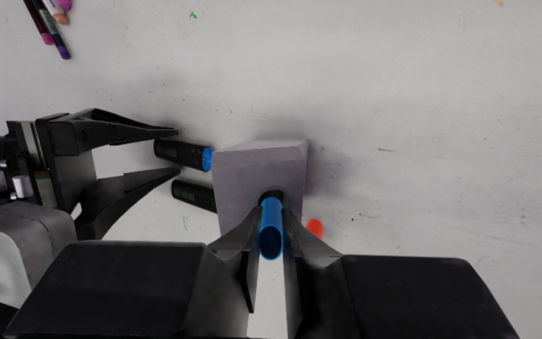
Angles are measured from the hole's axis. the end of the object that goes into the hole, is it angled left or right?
right

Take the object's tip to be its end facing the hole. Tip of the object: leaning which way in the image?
Right

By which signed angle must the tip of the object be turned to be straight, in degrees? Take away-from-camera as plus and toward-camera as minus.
-9°

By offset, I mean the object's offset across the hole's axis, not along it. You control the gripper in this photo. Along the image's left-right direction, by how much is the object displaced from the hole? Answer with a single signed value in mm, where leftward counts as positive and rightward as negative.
+1.9 mm

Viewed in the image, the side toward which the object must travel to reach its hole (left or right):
Right
